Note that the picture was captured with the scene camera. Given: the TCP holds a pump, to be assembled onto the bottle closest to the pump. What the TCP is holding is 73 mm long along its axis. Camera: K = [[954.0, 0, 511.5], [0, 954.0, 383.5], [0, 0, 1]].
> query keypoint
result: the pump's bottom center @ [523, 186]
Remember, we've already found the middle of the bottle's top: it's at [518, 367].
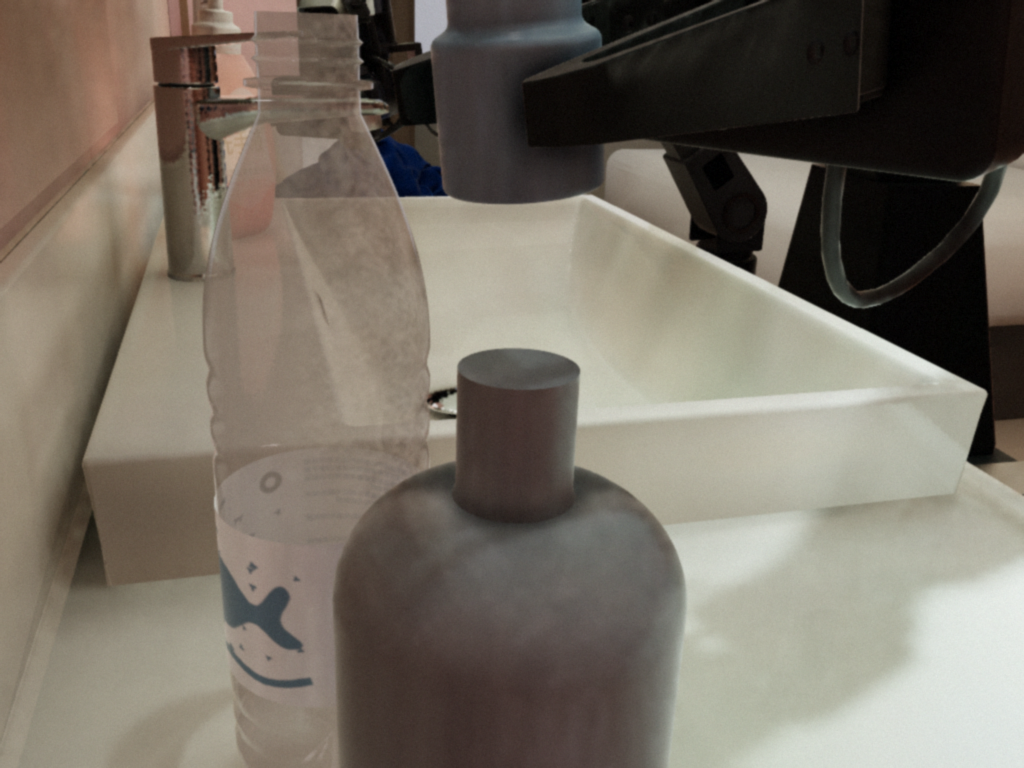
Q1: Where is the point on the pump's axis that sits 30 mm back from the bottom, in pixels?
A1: [514, 11]

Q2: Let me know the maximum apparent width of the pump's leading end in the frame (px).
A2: 162 px

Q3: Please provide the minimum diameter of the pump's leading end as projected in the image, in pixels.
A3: 34 px

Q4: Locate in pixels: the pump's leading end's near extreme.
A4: [523, 205]

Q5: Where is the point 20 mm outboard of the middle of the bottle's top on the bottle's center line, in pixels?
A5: [522, 265]

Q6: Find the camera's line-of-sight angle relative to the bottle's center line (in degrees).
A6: 70°

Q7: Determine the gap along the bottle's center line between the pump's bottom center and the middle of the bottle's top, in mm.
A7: 33.9 mm

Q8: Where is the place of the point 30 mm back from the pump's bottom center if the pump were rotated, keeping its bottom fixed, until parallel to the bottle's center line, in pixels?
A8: [530, 10]

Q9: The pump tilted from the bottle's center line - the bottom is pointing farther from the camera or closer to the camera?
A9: farther

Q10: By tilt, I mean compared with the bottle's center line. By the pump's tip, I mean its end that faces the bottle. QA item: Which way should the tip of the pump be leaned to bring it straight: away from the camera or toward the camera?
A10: The tip should be leaned 3° toward the camera.

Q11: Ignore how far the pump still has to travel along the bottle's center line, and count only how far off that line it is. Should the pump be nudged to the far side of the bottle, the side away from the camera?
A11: No

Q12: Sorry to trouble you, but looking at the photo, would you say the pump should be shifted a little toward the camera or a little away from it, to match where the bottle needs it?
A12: toward

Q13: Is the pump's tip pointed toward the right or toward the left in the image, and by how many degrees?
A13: Toward the right, 5°

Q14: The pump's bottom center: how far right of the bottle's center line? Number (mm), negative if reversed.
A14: -0.4

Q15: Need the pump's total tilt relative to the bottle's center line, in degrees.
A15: 6°
